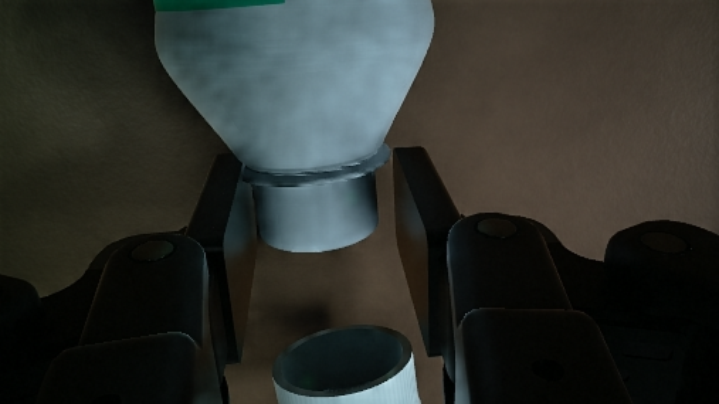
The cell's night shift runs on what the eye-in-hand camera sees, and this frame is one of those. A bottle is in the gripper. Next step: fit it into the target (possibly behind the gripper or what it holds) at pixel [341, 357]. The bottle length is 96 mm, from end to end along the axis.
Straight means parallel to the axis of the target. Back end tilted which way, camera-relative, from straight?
Toward the camera.
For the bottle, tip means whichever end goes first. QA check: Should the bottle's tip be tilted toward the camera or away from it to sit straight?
The tip should be tilted 8° toward the camera.
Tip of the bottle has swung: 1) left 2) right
1
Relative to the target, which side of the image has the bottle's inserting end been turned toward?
Left
